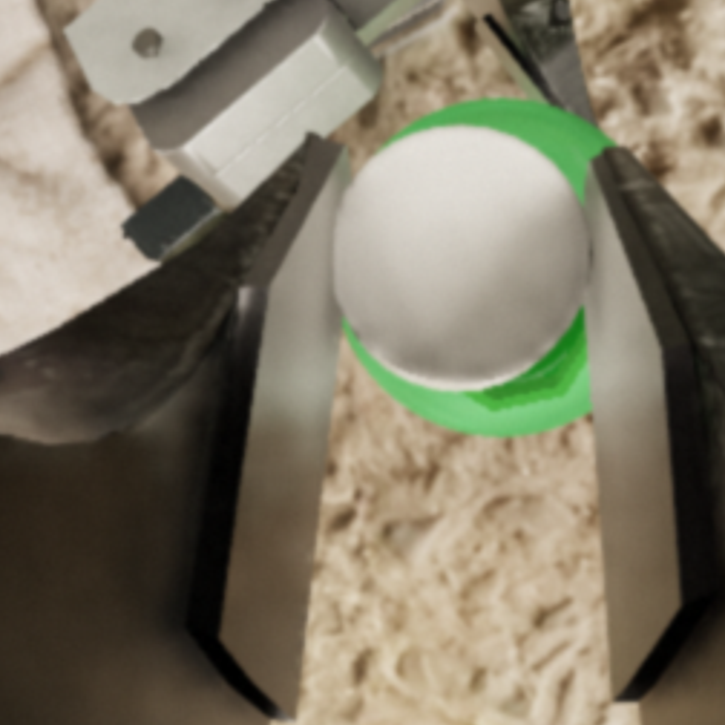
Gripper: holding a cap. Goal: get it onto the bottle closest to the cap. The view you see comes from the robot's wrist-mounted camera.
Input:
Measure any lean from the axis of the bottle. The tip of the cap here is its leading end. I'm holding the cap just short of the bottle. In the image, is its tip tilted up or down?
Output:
Down

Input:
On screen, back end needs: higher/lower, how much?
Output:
Lower, 13.3°

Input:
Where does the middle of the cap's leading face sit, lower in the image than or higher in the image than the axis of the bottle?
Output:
higher

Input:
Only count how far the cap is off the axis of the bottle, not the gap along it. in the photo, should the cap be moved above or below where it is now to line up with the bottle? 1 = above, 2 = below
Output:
2

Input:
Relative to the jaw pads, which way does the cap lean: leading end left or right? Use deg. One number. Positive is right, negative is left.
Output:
-1.1

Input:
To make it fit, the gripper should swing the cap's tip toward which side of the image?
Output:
Right

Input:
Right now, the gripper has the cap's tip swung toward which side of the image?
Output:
Left
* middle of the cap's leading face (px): (457, 272)
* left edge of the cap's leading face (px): (336, 270)
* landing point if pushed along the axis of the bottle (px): (458, 269)
